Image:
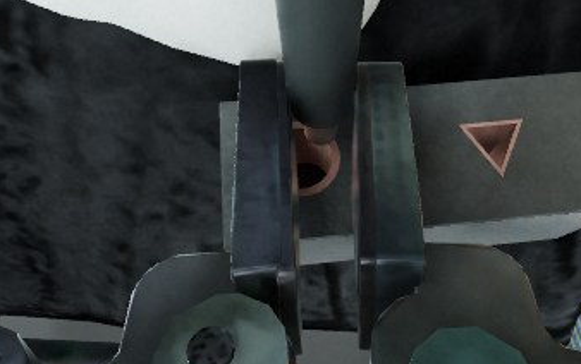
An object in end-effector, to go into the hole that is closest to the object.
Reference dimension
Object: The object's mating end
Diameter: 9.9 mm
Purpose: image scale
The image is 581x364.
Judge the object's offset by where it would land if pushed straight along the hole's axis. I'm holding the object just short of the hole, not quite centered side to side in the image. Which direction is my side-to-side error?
Rightward.
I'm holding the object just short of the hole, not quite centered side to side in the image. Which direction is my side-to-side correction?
Leftward.
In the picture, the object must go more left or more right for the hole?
More left
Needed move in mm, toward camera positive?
5 mm
